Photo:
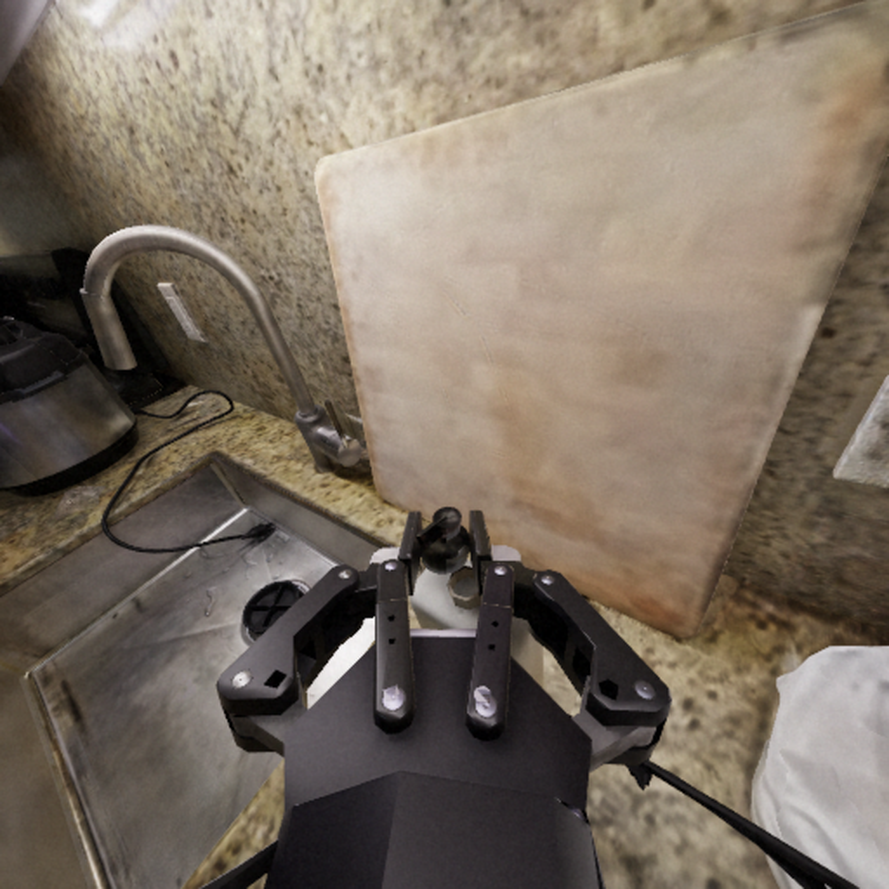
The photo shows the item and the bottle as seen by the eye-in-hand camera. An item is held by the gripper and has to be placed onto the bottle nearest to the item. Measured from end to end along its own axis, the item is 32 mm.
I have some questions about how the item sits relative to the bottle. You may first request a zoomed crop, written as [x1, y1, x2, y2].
[360, 480, 540, 660]
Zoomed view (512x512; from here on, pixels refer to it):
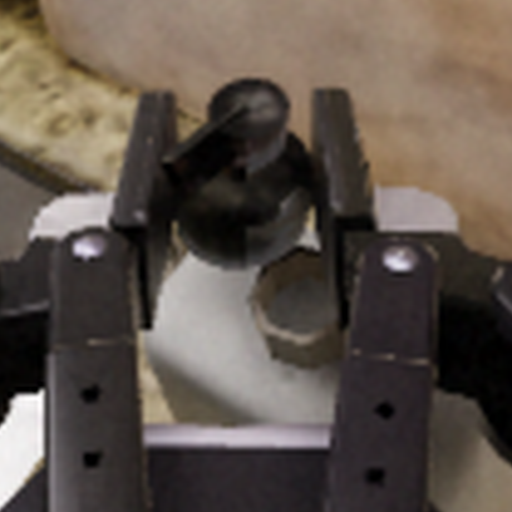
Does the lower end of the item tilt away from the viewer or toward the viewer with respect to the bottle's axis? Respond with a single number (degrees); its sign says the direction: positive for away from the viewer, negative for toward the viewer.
2.6
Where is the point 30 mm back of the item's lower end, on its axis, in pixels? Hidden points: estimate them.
(248, 107)
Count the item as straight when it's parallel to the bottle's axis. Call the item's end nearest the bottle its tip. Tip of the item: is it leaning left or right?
Left.
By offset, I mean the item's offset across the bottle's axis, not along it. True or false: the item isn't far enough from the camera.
False
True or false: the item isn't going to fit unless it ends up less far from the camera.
True
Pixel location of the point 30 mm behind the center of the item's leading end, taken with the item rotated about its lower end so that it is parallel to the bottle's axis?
(213, 108)
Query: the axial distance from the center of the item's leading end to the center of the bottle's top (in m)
0.0060 m
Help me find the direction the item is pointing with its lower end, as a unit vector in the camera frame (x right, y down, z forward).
[-0.03, 0.79, 0.61]
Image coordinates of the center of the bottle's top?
(302, 292)
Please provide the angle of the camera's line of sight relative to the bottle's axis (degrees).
33.0°
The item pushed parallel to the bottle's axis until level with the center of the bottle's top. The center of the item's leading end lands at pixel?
(247, 233)
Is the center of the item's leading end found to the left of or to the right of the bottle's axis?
Left
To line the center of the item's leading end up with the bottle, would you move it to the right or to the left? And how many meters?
Right, 0.0072 m
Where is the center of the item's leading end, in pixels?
(242, 214)
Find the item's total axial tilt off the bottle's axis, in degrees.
11.5°
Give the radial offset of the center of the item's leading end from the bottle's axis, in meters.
0.0169 m
